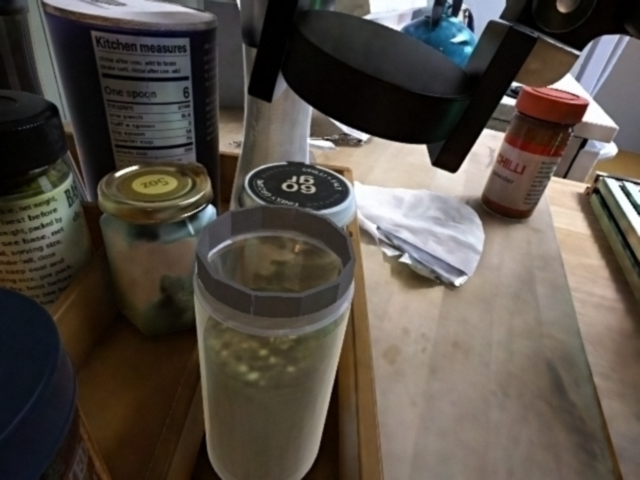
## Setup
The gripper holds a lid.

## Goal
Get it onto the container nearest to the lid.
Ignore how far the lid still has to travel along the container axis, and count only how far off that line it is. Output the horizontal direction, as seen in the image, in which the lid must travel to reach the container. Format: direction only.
left
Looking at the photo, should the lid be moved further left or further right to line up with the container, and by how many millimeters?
Further left, 19.3 mm
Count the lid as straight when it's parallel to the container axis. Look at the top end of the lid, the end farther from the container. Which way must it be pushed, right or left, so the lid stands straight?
Left
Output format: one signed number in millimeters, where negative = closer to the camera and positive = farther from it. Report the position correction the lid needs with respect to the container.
-24.5
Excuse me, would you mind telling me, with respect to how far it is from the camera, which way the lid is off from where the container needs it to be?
Too far from the camera
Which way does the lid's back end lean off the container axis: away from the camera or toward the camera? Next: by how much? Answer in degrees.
8 degrees toward
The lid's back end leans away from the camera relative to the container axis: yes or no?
No
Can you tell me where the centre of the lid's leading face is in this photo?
[368, 94]
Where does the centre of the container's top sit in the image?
[278, 243]
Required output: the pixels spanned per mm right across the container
3.5
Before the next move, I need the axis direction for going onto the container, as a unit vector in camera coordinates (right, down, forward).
[-0.13, 0.82, 0.56]
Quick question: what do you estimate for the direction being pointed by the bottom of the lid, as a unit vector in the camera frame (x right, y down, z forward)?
[-0.29, 0.69, 0.66]
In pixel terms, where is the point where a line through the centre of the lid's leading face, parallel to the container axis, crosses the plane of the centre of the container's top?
[346, 210]
